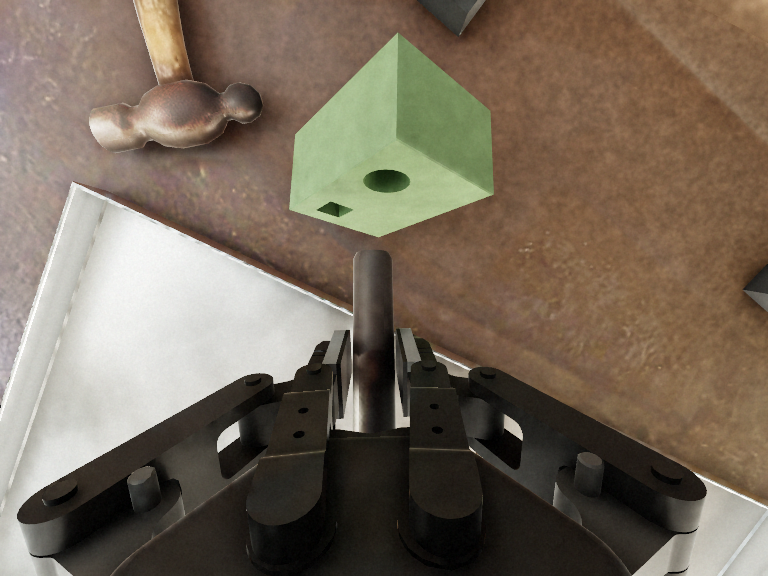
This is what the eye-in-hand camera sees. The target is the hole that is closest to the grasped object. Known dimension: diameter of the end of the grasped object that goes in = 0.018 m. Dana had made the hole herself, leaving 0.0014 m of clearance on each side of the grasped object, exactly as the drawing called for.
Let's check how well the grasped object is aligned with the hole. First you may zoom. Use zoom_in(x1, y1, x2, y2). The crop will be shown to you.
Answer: zoom_in(190, 90, 510, 410)
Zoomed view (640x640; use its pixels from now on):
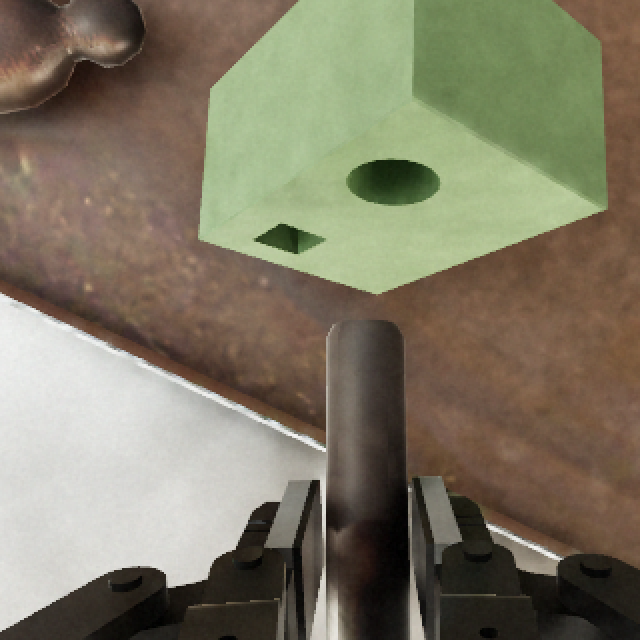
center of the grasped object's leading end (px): (365, 326)
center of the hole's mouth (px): (393, 183)
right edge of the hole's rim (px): (440, 185)
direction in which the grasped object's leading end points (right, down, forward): [-0.01, -0.99, 0.11]
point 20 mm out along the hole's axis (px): (391, 268)
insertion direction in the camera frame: [0.02, -0.98, 0.19]
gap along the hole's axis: 30.0 mm
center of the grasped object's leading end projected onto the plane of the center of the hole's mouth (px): (368, 204)
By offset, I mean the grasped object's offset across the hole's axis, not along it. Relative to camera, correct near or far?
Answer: Near
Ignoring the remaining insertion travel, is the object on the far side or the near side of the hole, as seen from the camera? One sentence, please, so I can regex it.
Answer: It is on the far side.
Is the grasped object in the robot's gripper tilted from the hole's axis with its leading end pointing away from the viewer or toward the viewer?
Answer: toward
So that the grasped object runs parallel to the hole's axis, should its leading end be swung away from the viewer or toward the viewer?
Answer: away
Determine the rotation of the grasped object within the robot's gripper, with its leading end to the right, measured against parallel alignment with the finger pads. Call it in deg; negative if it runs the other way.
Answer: 1
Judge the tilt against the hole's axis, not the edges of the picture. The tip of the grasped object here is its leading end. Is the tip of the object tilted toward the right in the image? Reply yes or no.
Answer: no
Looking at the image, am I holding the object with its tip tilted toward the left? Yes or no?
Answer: Yes
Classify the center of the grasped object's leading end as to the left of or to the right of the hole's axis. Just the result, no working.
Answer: left
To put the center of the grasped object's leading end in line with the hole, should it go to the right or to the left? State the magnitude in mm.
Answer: 5.5 mm right
